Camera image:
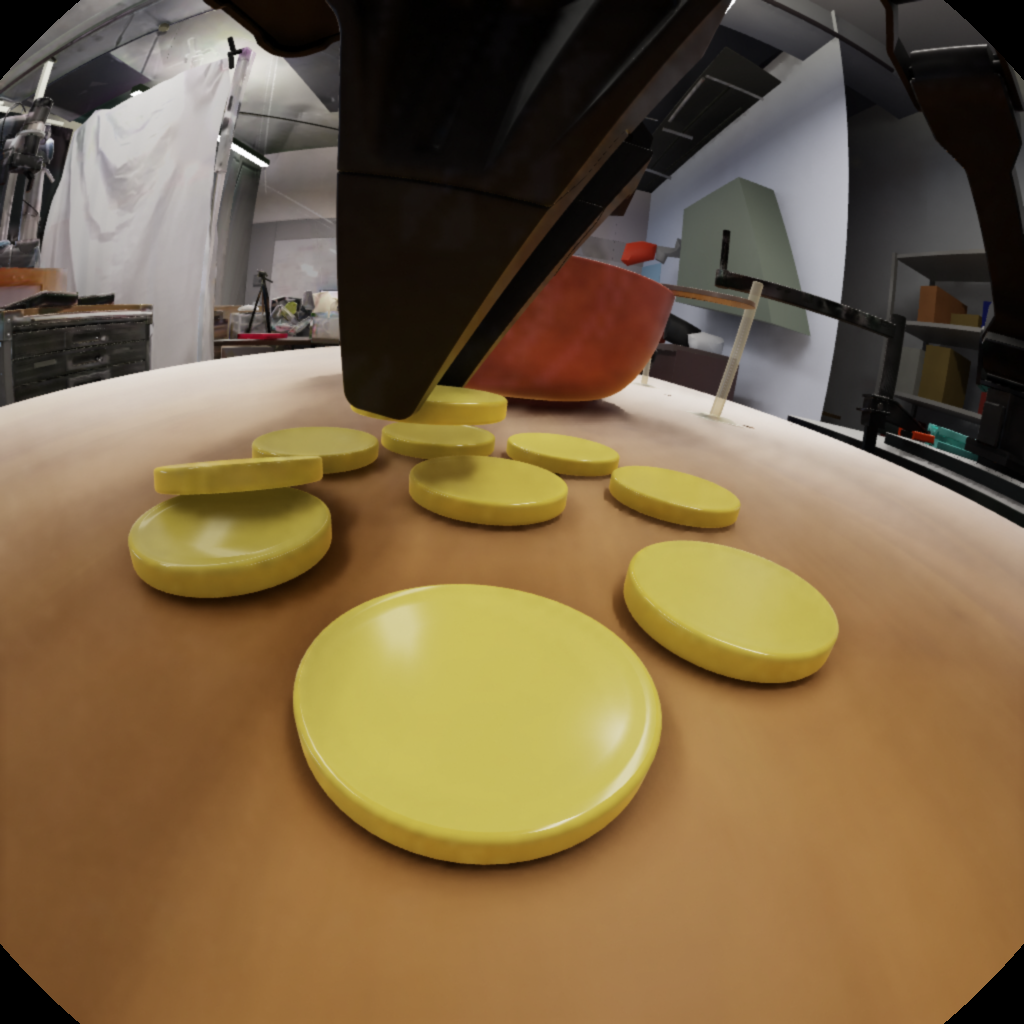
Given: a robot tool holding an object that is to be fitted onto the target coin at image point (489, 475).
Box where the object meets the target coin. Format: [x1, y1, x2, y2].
[200, 240, 600, 640]
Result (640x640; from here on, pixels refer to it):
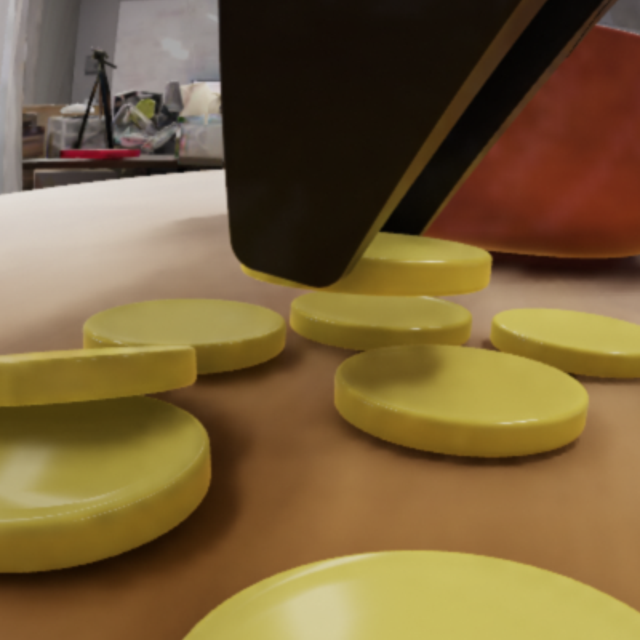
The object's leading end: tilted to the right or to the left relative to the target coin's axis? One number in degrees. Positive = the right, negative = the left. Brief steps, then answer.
Leading end at (365, 274)
10 mm back along its center line: (372, 187)
If it were straight, that would be at (372, 187)
The difference has a component of 0.2 px to the left
At about 8.9 px/mm, that's 0.2 / 8.9 = 0.0 mm
Its back end leans asin(0.0 / 10) = 0° that way
=> 0
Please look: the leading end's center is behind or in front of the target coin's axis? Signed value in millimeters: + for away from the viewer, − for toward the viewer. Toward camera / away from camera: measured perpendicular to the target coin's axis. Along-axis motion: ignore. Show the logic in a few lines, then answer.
Leading end at (365, 274), target coin at (463, 376)
Gap along the axis ≈ 9.7 mm
Pushed straight on, it lands at (359, 355)
Its miss has a component of 12.6 px away from the viewer
Scale that way ≈ 2.45 px/mm
Offset = 12.6 / 2.45 = 5.1 mm
=> +5.1
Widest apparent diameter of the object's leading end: 247 px
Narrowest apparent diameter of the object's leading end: 38 px
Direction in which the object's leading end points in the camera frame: [-0.12, 0.93, 0.34]
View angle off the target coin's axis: 73 deg
